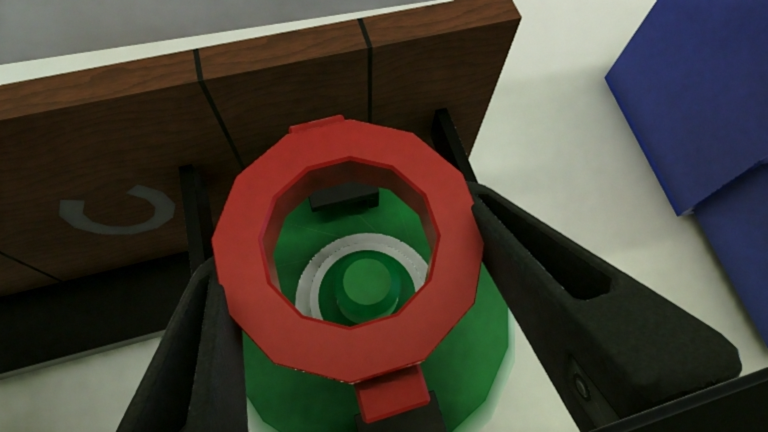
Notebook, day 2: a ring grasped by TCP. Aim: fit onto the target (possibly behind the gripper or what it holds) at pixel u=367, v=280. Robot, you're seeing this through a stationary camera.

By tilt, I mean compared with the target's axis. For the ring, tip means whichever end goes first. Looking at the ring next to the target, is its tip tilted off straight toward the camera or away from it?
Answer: Its tip is tilted off away from the camera.
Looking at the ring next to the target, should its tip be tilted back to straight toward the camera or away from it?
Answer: Its tip should be tilted back toward the camera.
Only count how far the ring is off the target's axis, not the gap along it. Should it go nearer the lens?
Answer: Yes
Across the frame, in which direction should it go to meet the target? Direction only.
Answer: right
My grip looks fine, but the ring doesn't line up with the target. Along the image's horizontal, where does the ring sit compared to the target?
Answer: To the left of it.
